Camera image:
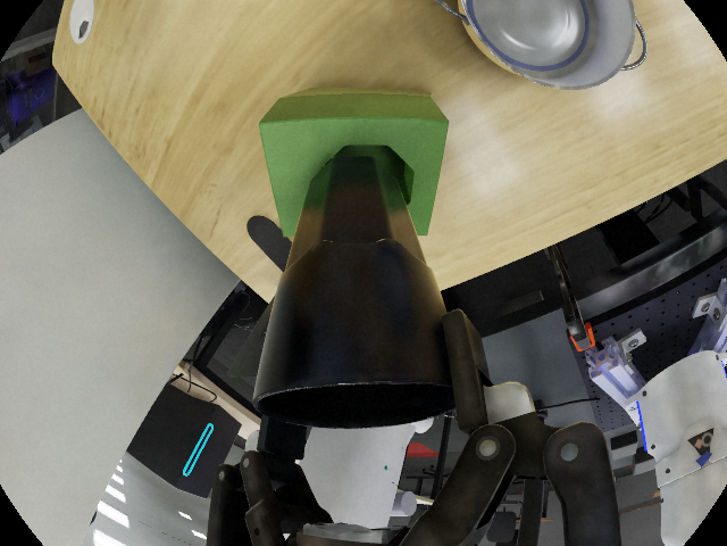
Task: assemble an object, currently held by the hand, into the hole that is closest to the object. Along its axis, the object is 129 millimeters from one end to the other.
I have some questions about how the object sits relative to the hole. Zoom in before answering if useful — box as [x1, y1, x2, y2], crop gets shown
[140, 90, 520, 470]
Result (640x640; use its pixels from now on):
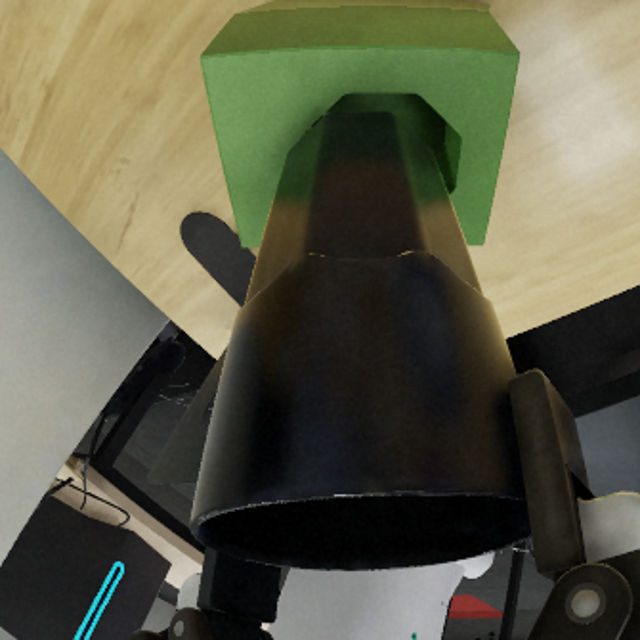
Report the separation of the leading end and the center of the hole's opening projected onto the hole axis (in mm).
4.5 mm
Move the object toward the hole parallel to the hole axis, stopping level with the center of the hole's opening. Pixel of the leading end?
[359, 165]
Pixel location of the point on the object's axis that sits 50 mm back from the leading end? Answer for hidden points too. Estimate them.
[363, 269]
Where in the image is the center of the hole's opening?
[380, 163]
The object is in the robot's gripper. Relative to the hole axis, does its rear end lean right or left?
right
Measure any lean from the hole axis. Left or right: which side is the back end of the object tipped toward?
Right
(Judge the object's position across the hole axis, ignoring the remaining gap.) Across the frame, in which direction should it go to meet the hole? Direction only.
right
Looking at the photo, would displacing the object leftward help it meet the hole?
No
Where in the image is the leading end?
[359, 172]
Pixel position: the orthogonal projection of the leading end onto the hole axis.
[381, 170]
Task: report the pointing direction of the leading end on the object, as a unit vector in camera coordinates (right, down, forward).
[-0.05, -0.78, 0.63]
